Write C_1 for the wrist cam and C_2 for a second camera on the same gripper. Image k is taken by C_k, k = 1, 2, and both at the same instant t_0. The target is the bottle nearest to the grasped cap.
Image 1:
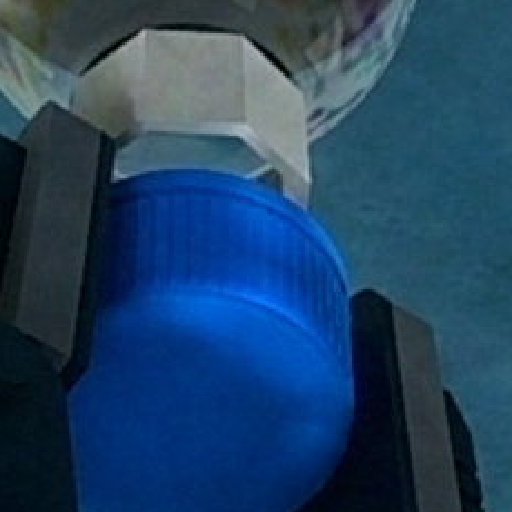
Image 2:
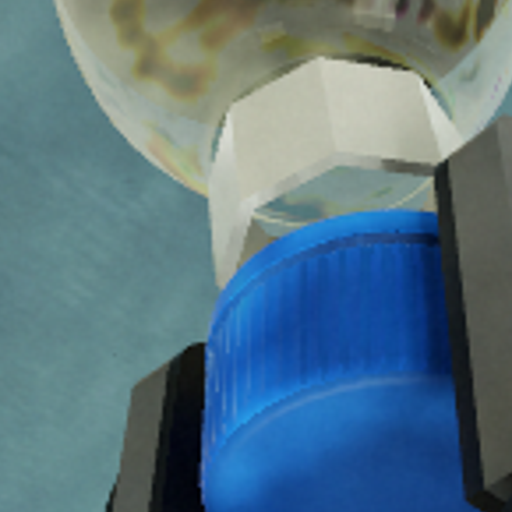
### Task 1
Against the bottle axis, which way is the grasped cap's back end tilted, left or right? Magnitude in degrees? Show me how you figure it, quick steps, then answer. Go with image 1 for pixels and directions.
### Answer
Leading end at (186, 304)
10 mm back along its center line: (185, 369)
If it were straight, that would be at (186, 379)
The difference has a component of 1.5 px left
At about 11.08 px/mm, that's 1.5 / 11.08 = 0.1 mm
Its back end leans asin(0.1 / 10) = 1° that way, so its leading end points right
Answer: left, 1°

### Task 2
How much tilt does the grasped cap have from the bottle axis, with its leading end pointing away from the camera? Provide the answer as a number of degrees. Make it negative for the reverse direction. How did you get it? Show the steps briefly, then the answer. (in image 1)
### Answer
If it were straight, the grasped cap would be seen about 43° from end-on
It's seen about 36° from end-on
Its back end leans 43 - 36 = 7° toward the camera, so its leading end points away from the camera
Answer: +7

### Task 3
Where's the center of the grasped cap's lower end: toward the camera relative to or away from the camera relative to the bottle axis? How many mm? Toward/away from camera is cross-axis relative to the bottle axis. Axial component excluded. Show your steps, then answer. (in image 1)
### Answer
Image 1: leading end at (186, 304), bottle at (185, 216)
Image 2: leading end at (388, 345), bottle at (354, 260)
Let g be the gap along the axis, d the offset away from image 1's camera, and s the offset to the right in image 1
s ≈ 0.0 mm
In image 1 it looks 8.3 mm out along the axis: 0.64 g + 0.77 d = 8.3
In image 2 it looks 1.5 mm across the axis (right is positive): 0.94 d + 0.34 s = 1.5
Solving: g = 11.0 mm, d = 1.6 mm
Answer: away, 1.6 mm

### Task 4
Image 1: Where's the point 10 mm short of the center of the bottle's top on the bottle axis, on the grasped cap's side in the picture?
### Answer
(186, 284)

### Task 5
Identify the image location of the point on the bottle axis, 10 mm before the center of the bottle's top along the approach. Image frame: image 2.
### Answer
(369, 336)

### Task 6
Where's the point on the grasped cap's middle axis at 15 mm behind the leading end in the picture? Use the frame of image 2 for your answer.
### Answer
(394, 477)

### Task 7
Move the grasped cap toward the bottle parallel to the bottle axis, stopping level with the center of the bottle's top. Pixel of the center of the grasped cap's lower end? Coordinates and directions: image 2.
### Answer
(371, 261)

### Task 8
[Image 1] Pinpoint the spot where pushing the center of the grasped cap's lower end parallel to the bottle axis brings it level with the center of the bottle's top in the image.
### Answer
(185, 228)
